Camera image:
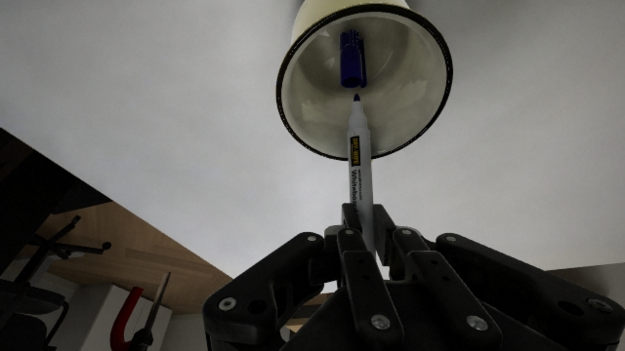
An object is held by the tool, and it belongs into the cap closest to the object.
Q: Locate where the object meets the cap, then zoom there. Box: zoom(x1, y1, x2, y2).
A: zoom(300, 40, 400, 140)
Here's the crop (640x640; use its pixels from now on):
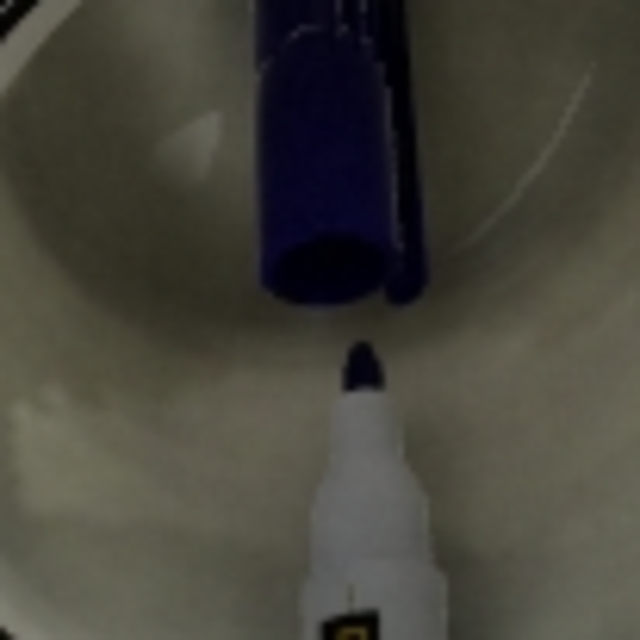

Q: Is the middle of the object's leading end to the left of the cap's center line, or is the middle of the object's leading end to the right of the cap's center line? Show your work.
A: Leading end at x=361, y=342, cap at x=329, y=270
Gap along the axis ≈ 8.0 mm
Pushed straight in, it lands at x=358, y=276
Its miss has a component of 28.5 px to the right
Scale that way ≈ 9.14 px/mm
Offset = 28.5 / 9.14 = 3.1 mm
=> Right
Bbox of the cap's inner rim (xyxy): [269, 236, 389, 302]
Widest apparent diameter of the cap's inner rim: 121 px
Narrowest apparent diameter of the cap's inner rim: 65 px
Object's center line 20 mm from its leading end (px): x=369, y=511
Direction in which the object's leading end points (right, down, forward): [-0.01, -0.98, 0.21]
